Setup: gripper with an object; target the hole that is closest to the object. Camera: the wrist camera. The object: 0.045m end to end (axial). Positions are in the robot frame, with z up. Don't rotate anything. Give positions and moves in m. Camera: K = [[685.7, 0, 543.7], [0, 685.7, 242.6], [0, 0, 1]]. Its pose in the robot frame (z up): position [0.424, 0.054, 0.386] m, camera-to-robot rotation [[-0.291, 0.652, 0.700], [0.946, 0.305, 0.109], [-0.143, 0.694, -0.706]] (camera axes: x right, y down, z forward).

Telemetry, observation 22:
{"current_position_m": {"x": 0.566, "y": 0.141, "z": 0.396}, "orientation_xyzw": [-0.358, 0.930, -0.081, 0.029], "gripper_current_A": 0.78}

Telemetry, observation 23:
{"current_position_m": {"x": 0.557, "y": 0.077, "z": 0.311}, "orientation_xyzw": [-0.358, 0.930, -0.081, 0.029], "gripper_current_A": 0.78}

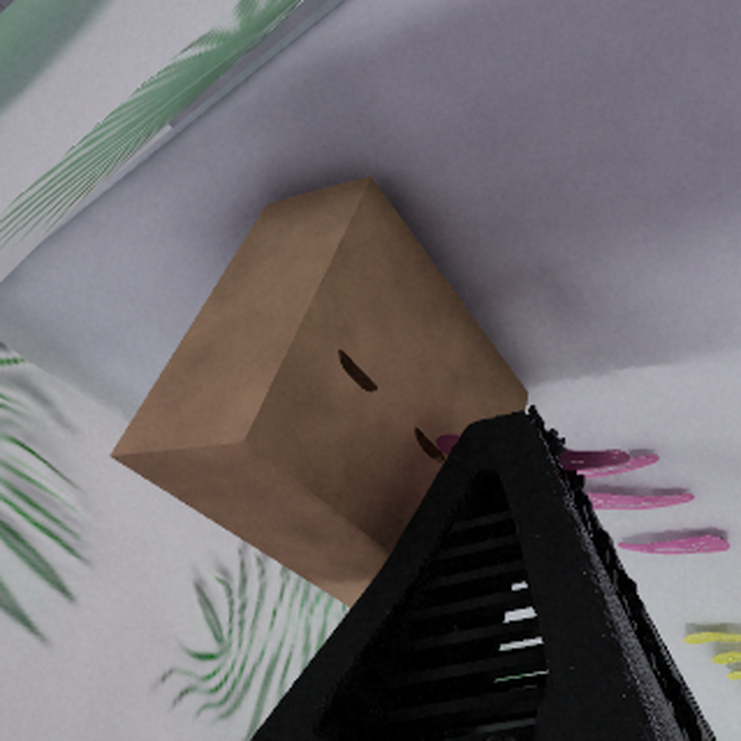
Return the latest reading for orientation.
[-0.358, 0.930, -0.081, 0.029]
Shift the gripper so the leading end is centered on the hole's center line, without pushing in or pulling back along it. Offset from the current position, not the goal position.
{"x": 0.001, "y": 0.001, "z": -0.001}
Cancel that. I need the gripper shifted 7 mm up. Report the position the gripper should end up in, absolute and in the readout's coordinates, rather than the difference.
{"x": 0.557, "y": 0.077, "z": 0.318}
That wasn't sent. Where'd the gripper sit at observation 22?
{"x": 0.566, "y": 0.141, "z": 0.396}
